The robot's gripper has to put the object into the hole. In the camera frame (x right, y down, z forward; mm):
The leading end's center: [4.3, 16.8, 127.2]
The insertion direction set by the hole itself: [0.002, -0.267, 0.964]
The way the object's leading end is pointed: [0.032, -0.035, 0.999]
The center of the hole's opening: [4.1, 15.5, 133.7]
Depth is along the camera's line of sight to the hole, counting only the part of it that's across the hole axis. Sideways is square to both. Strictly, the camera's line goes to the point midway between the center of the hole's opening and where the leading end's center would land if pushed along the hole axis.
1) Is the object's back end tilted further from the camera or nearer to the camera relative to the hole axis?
nearer
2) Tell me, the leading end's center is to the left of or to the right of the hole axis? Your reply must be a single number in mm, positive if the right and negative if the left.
+0.3
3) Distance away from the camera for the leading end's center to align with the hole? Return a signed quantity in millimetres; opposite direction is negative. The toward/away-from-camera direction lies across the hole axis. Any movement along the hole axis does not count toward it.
+0.5
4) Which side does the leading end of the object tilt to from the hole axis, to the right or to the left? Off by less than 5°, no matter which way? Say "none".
none
